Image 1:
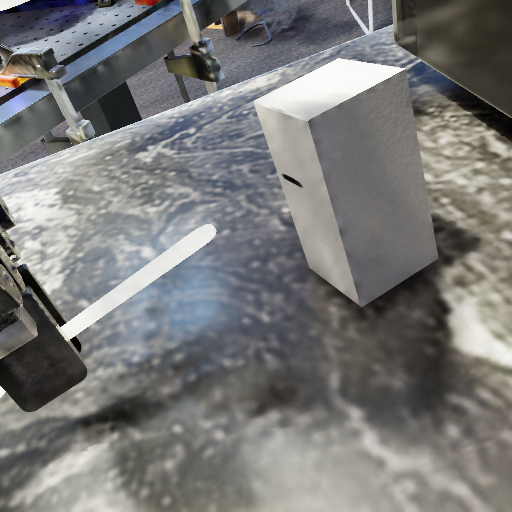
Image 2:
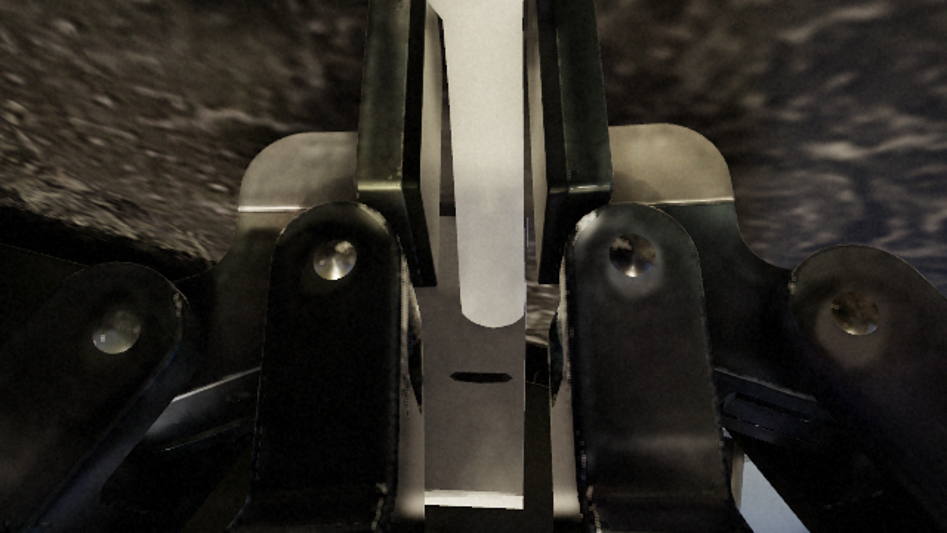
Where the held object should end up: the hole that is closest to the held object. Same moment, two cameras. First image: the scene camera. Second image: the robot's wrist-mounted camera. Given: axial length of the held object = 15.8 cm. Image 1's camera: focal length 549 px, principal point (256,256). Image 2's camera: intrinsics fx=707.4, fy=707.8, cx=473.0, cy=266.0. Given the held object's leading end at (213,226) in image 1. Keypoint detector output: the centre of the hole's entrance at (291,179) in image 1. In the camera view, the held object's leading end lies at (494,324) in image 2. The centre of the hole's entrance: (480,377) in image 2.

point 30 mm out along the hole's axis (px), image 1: (218,220)
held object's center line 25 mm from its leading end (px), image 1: (154,269)
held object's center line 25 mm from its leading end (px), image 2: (488,262)
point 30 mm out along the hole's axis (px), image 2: (473,341)
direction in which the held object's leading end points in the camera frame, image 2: [0.06, 0.52, 0.85]
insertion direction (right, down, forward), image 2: [0.06, 0.40, 0.92]
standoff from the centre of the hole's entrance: 31 mm
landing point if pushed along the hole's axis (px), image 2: (498,364)
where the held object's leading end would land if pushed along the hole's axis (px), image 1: (288,185)
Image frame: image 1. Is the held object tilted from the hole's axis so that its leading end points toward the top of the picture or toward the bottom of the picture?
up
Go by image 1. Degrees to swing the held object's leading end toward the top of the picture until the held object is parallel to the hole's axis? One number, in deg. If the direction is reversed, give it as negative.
-7
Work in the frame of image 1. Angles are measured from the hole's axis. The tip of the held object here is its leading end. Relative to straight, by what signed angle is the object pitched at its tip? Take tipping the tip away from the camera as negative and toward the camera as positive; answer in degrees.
+3°
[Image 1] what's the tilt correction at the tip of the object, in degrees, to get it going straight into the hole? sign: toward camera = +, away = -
-3°
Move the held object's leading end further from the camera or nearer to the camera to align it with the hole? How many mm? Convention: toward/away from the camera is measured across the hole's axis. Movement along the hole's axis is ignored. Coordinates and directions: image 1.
5 mm nearer
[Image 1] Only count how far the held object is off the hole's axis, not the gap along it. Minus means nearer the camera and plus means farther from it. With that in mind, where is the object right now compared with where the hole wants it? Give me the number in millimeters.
+5 mm
